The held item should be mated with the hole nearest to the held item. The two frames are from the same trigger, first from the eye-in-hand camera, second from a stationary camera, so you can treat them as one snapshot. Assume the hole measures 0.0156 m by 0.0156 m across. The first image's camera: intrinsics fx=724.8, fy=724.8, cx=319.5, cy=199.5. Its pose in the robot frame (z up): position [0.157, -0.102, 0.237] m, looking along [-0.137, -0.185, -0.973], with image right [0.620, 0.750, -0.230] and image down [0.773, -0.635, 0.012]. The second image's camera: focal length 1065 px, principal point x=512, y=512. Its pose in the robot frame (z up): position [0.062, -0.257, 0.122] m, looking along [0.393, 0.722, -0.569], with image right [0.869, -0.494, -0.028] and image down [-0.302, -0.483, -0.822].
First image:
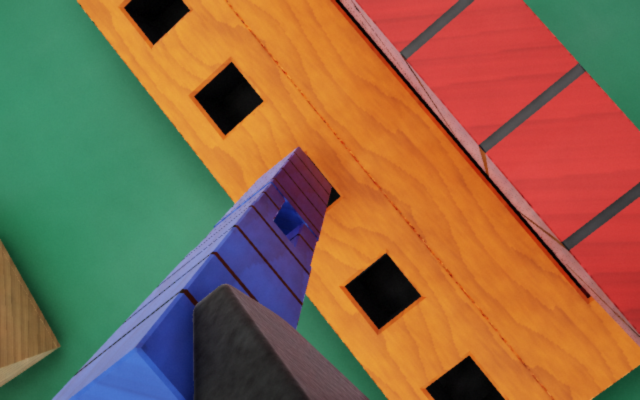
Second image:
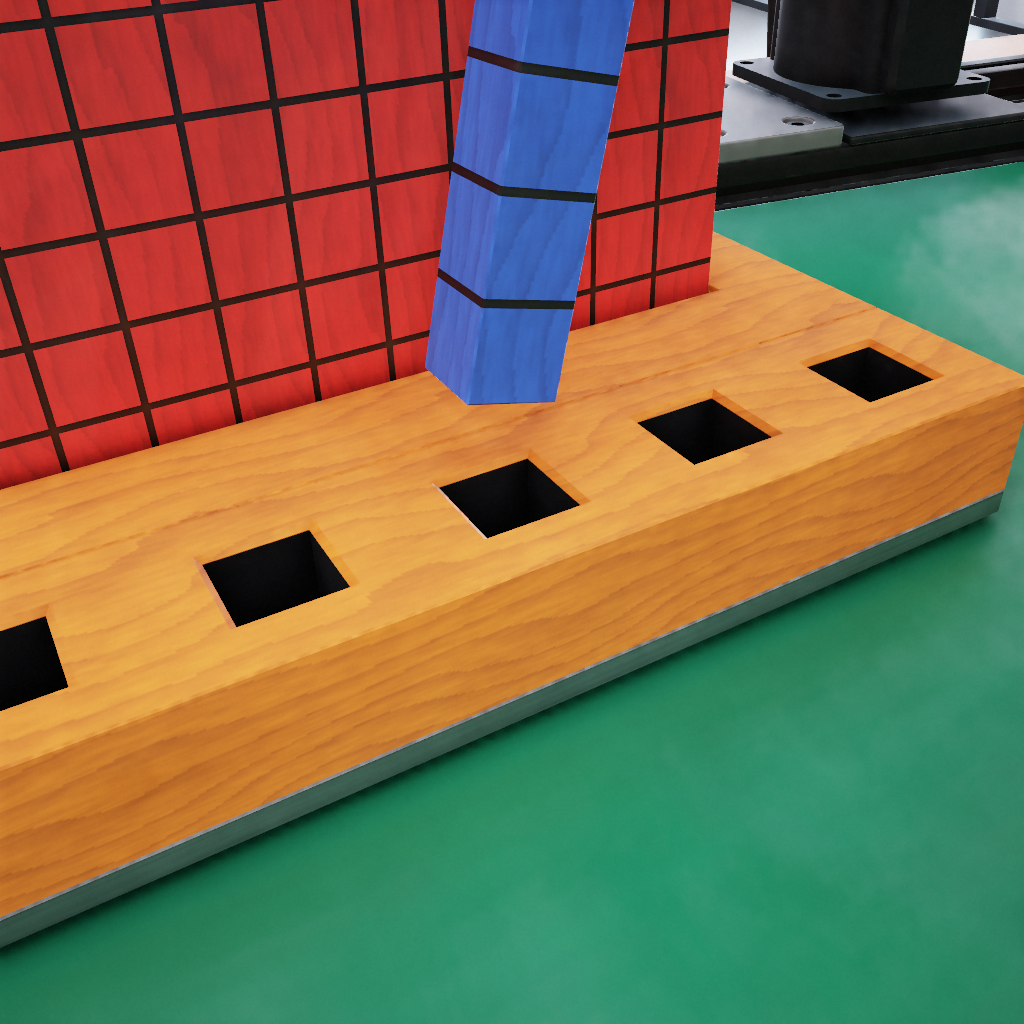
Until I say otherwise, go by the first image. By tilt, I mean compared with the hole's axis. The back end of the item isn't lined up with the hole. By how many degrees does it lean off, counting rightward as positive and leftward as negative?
+10°
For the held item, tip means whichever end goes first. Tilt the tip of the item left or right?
Right
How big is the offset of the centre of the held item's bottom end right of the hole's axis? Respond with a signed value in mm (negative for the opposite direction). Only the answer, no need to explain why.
2.2
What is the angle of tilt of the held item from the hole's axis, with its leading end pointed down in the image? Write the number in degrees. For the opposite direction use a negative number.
-9
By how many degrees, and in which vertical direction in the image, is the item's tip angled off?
9° up
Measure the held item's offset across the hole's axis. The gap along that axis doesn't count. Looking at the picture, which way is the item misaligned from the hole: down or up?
Up
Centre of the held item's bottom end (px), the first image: x=295, y=182
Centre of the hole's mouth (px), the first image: x=302, y=192
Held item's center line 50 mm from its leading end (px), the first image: x=272, y=221
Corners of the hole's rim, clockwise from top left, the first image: x=264, y=188, x=306, y=152, x=342, y=196, x=299, y=232
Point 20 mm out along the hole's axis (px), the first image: x=283, y=192
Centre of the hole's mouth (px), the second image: x=508, y=490
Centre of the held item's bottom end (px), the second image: x=489, y=385
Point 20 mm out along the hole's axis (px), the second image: x=504, y=368
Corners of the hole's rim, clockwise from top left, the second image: x=433, y=481, x=528, y=450, x=586, y=500, x=486, y=536
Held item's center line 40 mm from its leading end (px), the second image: x=539, y=83
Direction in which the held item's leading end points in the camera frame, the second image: [-0.16, 0.88, 0.44]
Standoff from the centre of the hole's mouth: 16.1 mm
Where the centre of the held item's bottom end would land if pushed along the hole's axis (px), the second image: x=493, y=481
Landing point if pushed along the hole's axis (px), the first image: x=310, y=183
